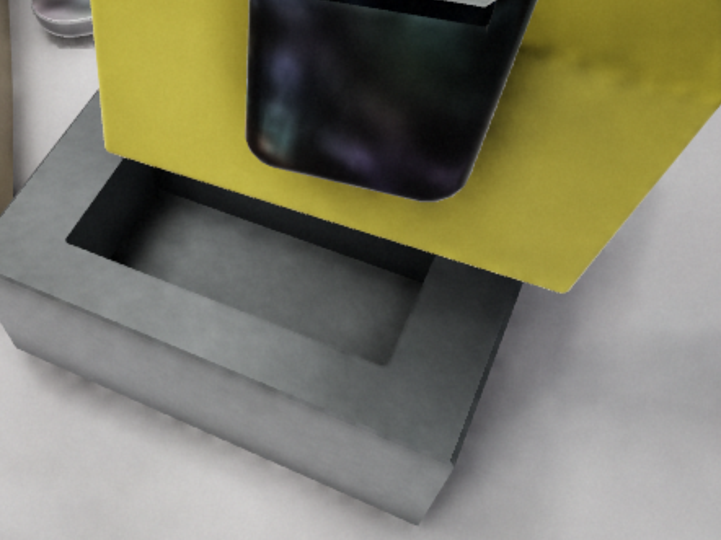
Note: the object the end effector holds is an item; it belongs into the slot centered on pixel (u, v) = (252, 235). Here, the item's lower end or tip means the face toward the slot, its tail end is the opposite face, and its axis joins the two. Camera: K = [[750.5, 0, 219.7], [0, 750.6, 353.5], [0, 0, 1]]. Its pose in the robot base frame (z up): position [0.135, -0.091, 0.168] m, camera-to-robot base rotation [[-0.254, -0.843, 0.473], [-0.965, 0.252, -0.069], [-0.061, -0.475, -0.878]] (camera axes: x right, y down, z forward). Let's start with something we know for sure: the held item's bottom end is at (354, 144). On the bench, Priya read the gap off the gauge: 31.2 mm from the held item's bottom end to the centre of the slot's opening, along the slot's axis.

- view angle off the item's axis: 47 degrees
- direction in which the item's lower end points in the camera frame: [-0.06, 0.49, 0.87]
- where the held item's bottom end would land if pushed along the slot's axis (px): (336, 280)
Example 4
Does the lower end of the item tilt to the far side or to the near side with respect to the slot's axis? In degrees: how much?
2 degrees to the near side
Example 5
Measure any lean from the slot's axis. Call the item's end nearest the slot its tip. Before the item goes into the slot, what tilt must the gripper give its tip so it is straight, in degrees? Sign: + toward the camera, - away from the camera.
-2°
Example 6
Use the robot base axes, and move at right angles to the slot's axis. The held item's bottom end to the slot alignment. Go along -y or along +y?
+y
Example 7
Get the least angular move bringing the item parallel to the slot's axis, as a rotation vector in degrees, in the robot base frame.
[-7, 1, 0]
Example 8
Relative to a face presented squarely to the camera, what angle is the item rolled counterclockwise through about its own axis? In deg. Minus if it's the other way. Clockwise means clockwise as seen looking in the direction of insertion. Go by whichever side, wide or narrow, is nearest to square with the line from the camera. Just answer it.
-3
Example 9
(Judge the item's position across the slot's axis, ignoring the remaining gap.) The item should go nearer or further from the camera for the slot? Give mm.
Further, 8.8 mm.
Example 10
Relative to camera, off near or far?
Near
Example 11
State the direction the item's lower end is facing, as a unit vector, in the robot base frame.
[0.01, 0.12, -0.99]
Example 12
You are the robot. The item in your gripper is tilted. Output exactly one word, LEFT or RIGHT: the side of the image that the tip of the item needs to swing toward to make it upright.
RIGHT
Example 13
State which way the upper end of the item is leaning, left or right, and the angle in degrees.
Right, 7 degrees
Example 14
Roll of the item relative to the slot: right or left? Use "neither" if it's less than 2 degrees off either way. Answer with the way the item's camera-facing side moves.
right
